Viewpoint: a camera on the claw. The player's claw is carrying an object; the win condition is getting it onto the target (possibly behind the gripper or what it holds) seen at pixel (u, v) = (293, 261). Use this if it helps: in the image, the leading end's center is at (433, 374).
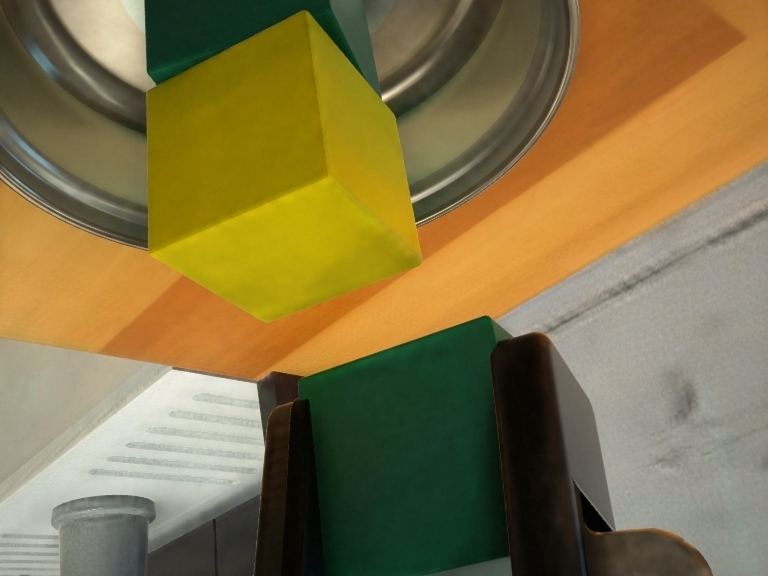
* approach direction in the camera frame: [-0.14, -0.87, 0.47]
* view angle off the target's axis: 60°
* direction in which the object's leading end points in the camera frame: [-0.14, -0.88, 0.45]
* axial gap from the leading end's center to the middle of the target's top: 16.7 mm
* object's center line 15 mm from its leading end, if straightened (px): (451, 475)
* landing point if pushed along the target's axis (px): (415, 275)
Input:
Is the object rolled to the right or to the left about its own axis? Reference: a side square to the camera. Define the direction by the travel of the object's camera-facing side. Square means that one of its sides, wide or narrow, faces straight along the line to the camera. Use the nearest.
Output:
left
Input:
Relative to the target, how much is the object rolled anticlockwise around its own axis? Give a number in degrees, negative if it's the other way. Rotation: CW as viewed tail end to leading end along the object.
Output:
+1
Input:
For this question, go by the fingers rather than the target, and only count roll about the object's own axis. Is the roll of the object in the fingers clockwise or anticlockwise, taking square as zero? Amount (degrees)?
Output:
1° anticlockwise
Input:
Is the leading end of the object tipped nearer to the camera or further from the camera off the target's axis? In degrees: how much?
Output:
1° nearer
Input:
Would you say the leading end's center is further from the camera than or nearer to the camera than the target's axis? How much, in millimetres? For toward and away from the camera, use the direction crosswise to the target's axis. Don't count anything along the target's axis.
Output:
9.6 mm further
